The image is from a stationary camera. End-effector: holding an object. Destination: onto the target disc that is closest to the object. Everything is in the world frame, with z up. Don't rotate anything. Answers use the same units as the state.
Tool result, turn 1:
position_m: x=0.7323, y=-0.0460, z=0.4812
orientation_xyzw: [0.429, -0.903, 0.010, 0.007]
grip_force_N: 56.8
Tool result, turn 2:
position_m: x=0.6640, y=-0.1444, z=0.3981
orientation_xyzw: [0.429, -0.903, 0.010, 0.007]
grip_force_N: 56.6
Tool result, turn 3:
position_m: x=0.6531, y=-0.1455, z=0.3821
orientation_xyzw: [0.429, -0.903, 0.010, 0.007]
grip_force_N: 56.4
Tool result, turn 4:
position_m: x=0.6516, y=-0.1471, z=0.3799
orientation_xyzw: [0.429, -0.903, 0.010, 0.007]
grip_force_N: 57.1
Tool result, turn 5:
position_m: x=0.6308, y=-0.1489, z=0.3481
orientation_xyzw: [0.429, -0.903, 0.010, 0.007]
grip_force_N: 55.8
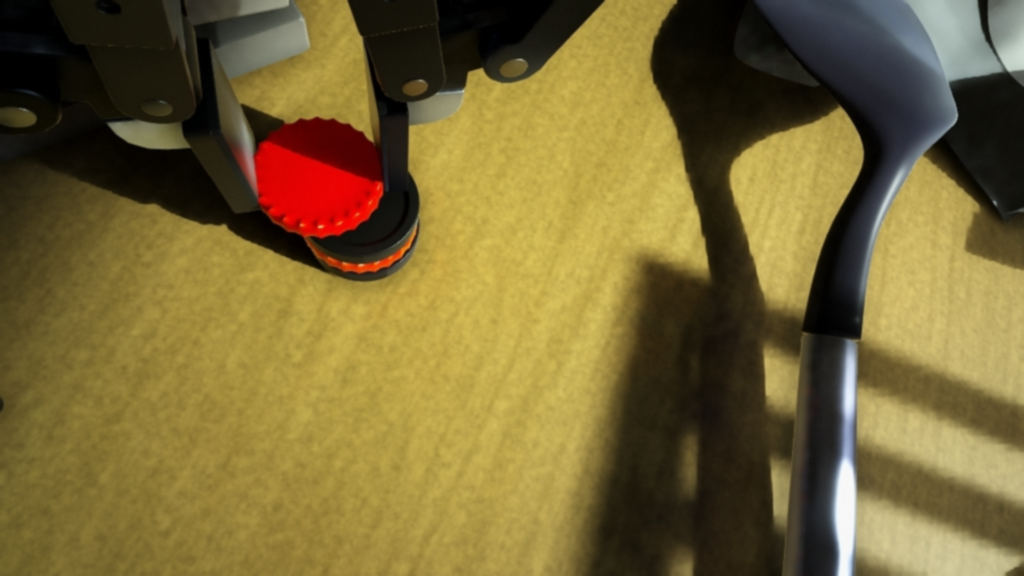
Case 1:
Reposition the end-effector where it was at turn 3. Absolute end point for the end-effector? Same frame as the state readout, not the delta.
x=0.6531, y=-0.1455, z=0.3821

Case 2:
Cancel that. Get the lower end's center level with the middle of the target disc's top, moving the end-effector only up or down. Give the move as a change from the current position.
x=0.0000, y=0.0000, z=-0.0026
